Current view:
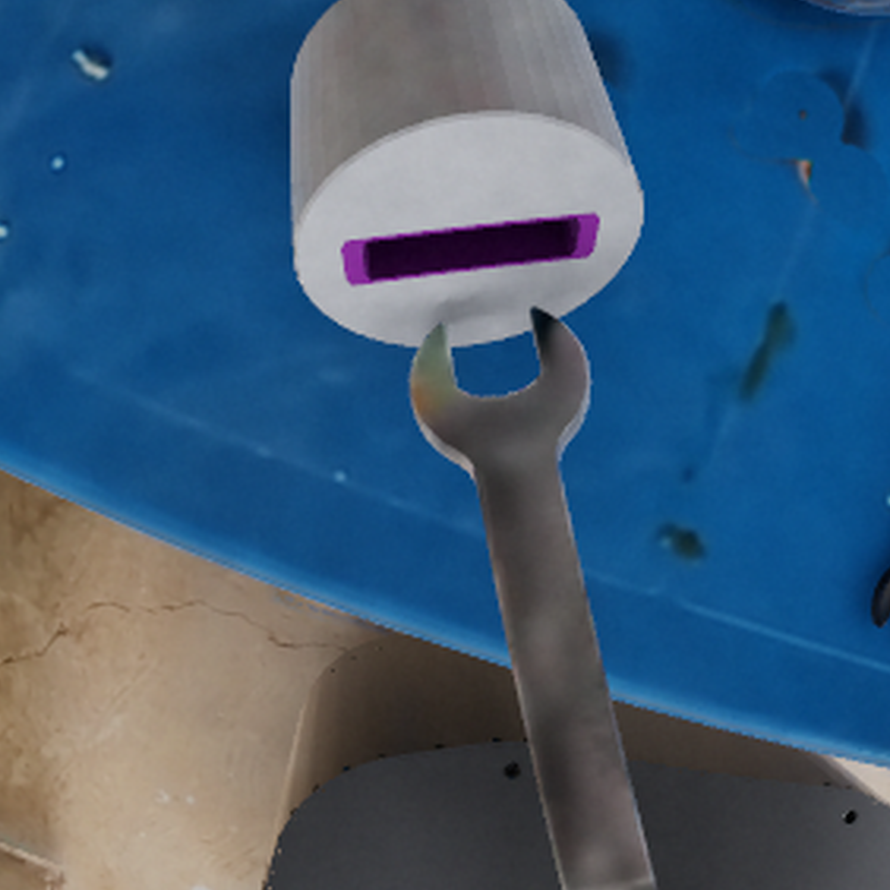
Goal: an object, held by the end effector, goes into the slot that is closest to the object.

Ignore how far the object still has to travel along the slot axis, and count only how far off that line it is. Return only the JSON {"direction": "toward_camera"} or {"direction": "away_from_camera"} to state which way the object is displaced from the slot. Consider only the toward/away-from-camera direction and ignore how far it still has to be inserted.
{"direction": "away_from_camera"}

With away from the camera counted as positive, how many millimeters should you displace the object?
-16.6 mm

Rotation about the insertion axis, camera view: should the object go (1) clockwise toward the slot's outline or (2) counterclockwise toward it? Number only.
1
